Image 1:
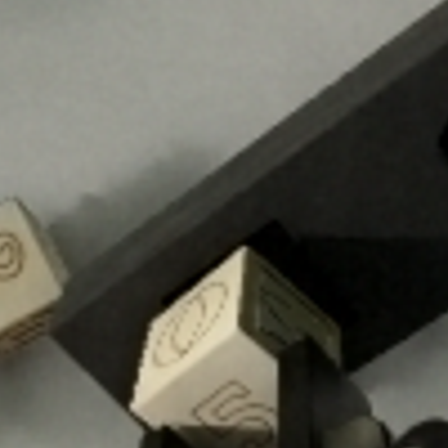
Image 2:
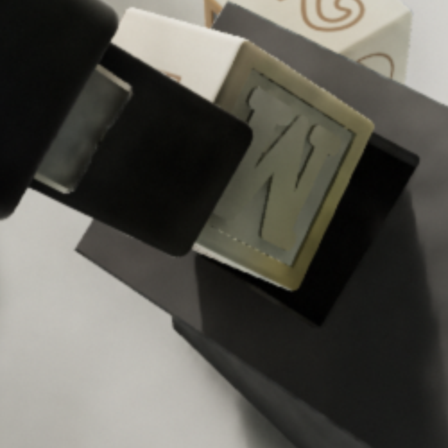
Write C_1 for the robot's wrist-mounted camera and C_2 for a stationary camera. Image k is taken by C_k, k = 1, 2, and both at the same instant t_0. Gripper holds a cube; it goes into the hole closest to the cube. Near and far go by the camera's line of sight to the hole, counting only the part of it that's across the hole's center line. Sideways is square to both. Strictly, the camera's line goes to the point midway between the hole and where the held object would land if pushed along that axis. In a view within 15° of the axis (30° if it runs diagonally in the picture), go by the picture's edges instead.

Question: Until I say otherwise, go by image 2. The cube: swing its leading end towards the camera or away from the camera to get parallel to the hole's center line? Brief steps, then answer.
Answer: Leading end at (278, 187)
10 mm back along its center line: (235, 162)
If it were straight, that would be at (240, 162)
The difference has a component of 4.0 px away from the camera
At about 4.47 px/mm, that's 4.0 / 4.47 = 0.9 mm
Its back end leans asin(0.9 / 10) = 5° that way, so its leading end points towards the camera
=> away
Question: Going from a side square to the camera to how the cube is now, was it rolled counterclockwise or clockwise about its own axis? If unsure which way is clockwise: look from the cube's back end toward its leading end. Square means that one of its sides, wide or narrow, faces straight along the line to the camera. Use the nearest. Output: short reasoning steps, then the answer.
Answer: Across its leading end, its midline runs from (239, 269) to (317, 105)
Square to the camera, that would run from (233, 266) to (323, 107)
So it's rolled about 6° counterclockwise
=> counterclockwise
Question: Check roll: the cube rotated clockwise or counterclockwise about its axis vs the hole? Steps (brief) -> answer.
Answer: Across its leading end, its midline runs from (239, 269) to (317, 105)
Matched to the hole, that would run from (233, 266) to (323, 107)
So it's rolled about 6° counterclockwise
=> counterclockwise
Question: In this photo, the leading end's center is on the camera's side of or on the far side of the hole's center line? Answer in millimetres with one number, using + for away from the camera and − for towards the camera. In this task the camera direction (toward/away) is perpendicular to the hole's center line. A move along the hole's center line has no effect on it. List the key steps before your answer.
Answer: Image 2: leading end at (278, 187), hole at (303, 206)
Image 1: leading end at (245, 324), hole at (261, 309)
Let g be the gap along the axis, d the offset away from image 2's camera, and s the offset downward in image 2
s ≈ -0.4 mm
In image 2 it looks 5.1 mm out along the axis: 0.69 g + 0.72 d = 5.1
In image 1 it looks -3.5 mm across the axis (right is positive): -0.81 d + 0.58 s = -3.5
Solving: g = 3.2 mm, d = 4.0 mm
=> 4.0
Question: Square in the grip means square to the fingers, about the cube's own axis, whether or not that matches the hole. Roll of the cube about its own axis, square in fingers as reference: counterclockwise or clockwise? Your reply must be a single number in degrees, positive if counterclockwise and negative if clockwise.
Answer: 7
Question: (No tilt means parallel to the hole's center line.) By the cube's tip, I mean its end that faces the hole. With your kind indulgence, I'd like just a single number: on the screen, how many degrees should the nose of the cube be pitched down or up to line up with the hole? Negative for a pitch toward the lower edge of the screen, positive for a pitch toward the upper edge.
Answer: -2°
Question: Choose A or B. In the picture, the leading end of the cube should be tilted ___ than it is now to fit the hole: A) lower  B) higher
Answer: A
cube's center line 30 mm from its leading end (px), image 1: (236, 413)
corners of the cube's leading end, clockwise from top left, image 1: (149, 322), (246, 241), (341, 326), (244, 399)
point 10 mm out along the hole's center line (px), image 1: (261, 332)
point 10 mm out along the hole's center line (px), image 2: (266, 182)
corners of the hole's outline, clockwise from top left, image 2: (291, 89), (422, 157), (317, 331), (192, 251)
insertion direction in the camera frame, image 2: [0.44, 0.31, 0.84]
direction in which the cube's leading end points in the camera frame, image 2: [0.53, 0.31, 0.79]
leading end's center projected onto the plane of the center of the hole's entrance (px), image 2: (289, 194)
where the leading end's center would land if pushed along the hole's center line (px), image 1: (245, 317)
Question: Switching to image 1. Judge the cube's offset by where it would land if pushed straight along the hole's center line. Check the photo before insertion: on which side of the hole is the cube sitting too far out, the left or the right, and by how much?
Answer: The left, 3.5 mm
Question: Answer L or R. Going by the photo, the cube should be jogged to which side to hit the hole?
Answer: R
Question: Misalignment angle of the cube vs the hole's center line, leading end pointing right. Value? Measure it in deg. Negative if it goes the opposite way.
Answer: 3
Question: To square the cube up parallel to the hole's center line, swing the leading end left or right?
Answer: left
